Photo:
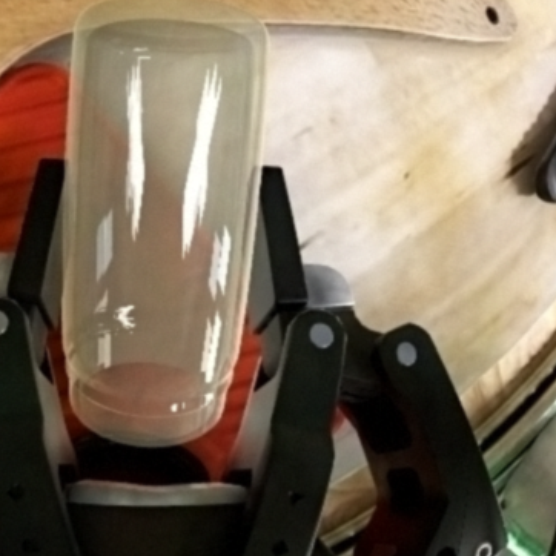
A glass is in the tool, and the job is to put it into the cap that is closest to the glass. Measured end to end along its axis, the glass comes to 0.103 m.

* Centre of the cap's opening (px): (132, 471)
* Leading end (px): (147, 396)
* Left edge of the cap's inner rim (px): (58, 455)
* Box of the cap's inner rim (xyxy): [56, 431, 207, 522]
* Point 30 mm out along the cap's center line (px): (146, 396)
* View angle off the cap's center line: 50.9 deg
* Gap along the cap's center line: 30 mm
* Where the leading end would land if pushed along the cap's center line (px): (132, 472)
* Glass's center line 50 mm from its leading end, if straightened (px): (175, 231)

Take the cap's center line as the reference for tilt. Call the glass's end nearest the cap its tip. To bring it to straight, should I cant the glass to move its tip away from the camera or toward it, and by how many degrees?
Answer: Tip toward the camera, 8.3°

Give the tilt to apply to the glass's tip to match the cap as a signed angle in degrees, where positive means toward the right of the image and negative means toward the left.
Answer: -4.7°

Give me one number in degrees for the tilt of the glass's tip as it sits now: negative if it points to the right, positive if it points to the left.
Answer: -4.7°
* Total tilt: 9.5 deg
